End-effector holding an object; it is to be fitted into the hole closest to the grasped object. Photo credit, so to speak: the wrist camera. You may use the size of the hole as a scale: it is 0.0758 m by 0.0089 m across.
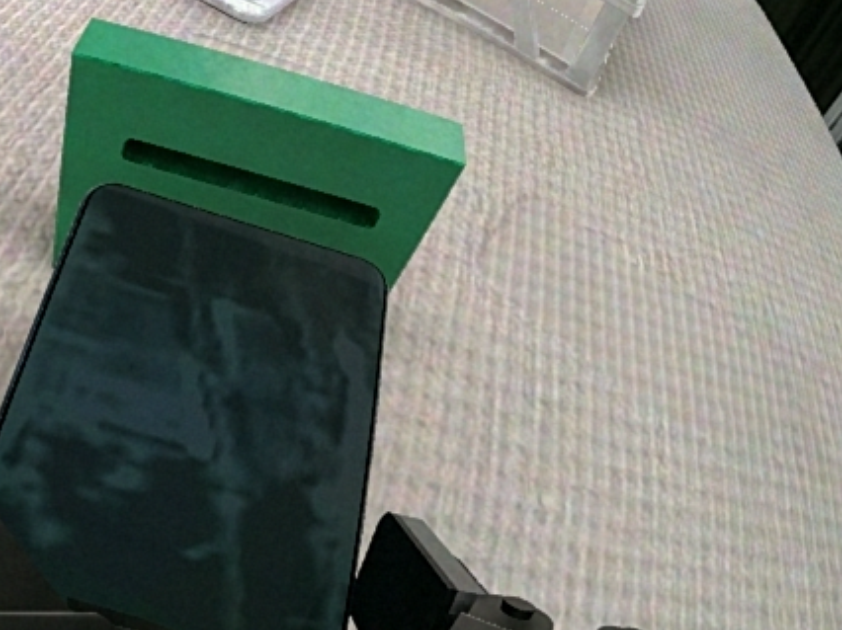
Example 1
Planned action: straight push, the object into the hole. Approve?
No. Swing the object's rear end 5° toward the camera, pivoting on its leading end. Roll it 2° counterclockwise, as seen from its rear end. Move the object 17 mm away from the camera. Then guide it straight in.
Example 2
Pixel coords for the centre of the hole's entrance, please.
[251, 183]
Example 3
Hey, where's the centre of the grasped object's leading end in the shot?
[242, 226]
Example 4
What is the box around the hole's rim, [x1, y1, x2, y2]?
[120, 136, 383, 230]
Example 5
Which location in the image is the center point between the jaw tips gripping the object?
[177, 506]
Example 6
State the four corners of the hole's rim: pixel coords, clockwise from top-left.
[124, 136], [383, 209], [372, 230], [120, 158]
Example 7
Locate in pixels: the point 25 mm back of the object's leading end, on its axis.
[221, 313]
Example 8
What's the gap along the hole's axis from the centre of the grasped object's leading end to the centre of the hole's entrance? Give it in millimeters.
33 mm
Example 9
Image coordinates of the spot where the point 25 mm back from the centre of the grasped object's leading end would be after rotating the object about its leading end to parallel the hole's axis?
[224, 308]
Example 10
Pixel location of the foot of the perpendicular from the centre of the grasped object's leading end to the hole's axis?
[232, 271]
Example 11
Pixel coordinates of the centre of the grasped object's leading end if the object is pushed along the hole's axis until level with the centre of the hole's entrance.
[261, 138]
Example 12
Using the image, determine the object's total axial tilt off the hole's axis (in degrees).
5
